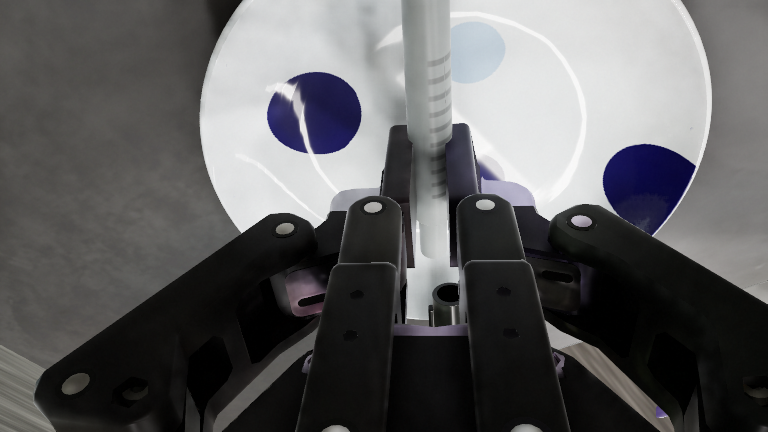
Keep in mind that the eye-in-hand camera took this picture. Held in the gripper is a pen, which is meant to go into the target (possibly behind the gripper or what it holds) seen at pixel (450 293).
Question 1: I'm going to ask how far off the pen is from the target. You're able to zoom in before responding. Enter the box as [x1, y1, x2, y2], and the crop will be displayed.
[330, 110, 540, 320]
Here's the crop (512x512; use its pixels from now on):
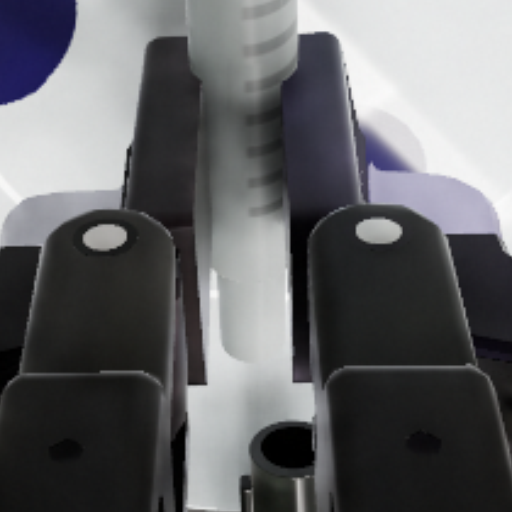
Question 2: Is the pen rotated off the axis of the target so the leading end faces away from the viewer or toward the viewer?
away
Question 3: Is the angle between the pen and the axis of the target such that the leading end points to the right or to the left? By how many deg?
0°
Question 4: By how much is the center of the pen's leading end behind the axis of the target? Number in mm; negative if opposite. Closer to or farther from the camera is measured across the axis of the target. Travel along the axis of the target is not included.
2.1
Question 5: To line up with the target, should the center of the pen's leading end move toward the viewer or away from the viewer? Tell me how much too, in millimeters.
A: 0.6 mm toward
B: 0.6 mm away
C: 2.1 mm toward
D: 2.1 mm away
C
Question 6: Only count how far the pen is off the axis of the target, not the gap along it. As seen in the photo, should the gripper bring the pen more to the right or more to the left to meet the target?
It should bring it more to the right.
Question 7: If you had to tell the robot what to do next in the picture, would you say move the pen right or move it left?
I'd say move it right.
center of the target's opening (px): (293, 447)
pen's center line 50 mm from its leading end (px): (243, 50)
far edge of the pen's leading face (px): (252, 311)
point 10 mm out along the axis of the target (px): (292, 389)
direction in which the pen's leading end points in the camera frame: [0.08, 0.65, 0.75]
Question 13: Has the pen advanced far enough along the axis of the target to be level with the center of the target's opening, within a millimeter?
no
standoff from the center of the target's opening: 17.4 mm
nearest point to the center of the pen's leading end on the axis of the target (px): (291, 345)
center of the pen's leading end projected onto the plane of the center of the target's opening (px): (256, 438)
